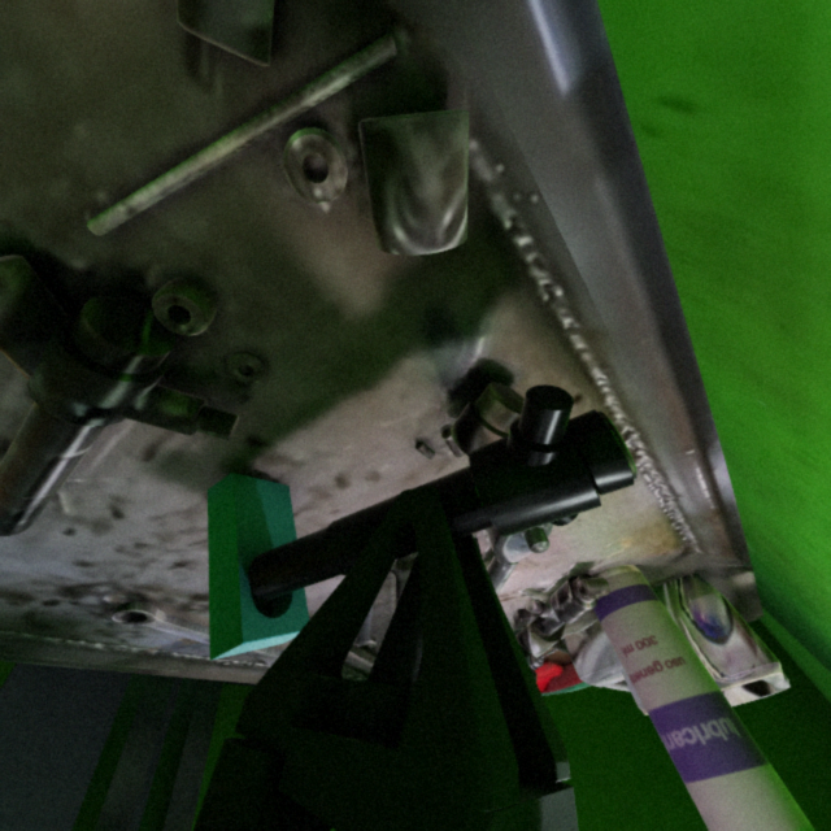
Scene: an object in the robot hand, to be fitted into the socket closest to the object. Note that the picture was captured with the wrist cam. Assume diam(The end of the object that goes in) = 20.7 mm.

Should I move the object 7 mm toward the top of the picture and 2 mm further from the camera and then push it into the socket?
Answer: No. That move goes the wrong way. Tilt the object's rear end 7° toward the top of the picture, pivoting on its leading end. Move the object 7 mm toward the bottom of the picture and 2 mm further from the camera. Then slide it straight in.
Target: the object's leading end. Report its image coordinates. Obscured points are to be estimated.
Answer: [266, 575]
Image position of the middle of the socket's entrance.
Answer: [272, 590]
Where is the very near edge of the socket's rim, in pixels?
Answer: [252, 602]
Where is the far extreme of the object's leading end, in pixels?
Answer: [281, 567]
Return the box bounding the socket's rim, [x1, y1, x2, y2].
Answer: [250, 564, 292, 618]
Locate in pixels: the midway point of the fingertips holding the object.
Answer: [435, 504]
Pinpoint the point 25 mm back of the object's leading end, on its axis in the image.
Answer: [306, 560]
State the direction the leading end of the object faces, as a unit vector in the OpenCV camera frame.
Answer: [-0.86, 0.41, 0.31]
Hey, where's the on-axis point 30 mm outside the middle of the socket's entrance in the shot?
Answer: [319, 564]
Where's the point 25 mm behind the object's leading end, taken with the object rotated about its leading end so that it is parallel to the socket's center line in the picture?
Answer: [304, 553]
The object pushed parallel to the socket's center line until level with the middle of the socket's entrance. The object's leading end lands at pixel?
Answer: [263, 577]
